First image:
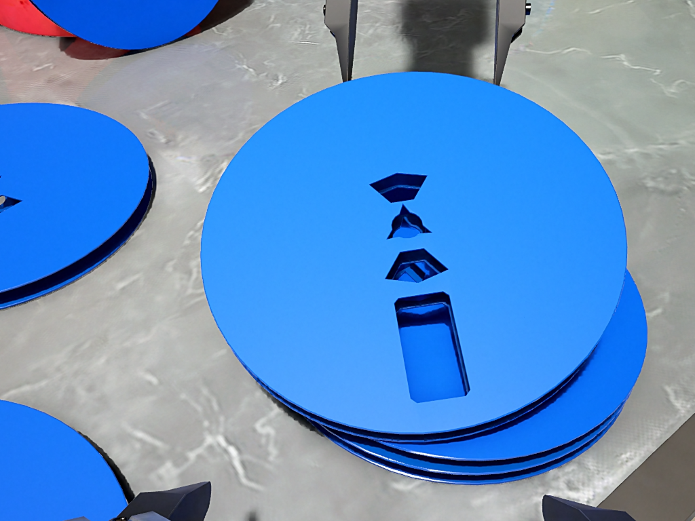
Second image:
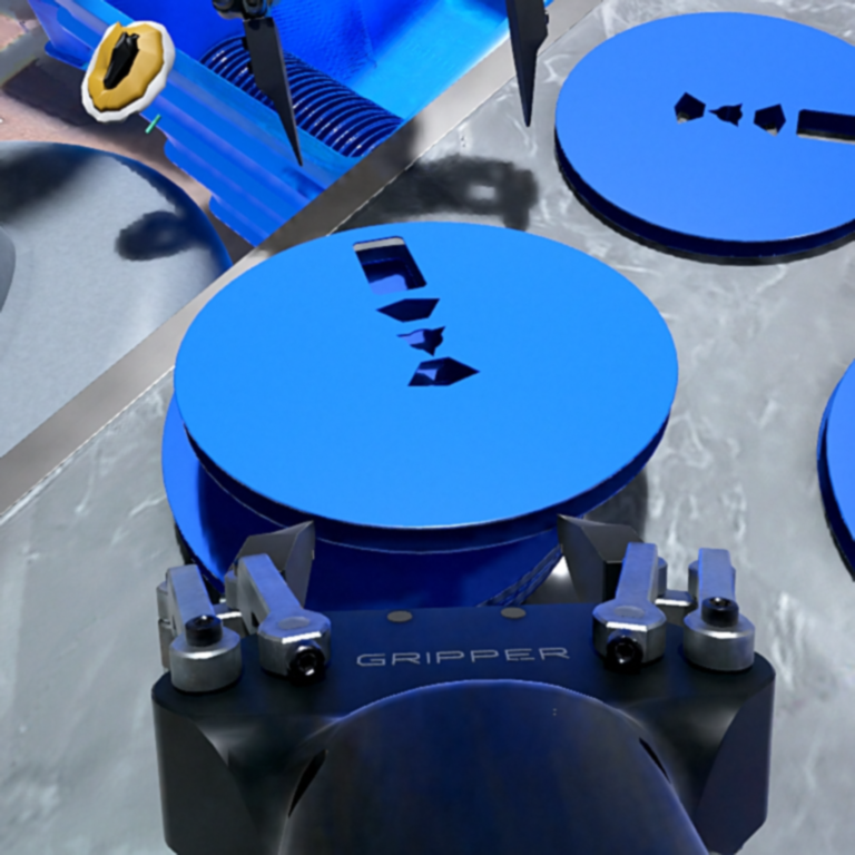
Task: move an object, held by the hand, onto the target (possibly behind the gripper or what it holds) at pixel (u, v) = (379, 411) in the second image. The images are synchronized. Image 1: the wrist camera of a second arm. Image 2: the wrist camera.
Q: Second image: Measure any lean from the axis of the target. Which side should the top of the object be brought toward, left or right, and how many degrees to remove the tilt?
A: Left, 6°
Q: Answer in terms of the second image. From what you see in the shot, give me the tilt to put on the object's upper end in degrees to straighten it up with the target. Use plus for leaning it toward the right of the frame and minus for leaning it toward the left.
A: -6°
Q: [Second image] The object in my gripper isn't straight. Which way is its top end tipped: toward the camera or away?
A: Away from the camera.
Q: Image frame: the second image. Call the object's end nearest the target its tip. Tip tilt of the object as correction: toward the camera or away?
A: As correction, the tip should be tilted 16° away from the camera.
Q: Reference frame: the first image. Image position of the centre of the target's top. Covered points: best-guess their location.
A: (448, 286)
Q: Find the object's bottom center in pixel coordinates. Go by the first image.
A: (407, 239)
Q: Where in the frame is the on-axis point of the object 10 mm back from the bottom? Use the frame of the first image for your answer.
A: (407, 227)
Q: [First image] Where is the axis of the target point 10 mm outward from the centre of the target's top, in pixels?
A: (451, 271)
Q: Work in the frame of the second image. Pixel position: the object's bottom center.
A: (425, 364)
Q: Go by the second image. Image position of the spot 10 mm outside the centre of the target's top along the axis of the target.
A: (375, 398)
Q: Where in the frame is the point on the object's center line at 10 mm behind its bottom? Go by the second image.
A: (425, 342)
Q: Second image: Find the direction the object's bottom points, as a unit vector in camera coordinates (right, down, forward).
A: [0.02, 0.74, 0.67]
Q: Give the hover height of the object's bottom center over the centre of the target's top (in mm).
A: 28 mm
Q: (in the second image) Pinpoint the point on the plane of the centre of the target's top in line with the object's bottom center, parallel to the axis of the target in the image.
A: (431, 404)
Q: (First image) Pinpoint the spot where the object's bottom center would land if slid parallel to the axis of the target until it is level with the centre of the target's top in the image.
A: (402, 283)
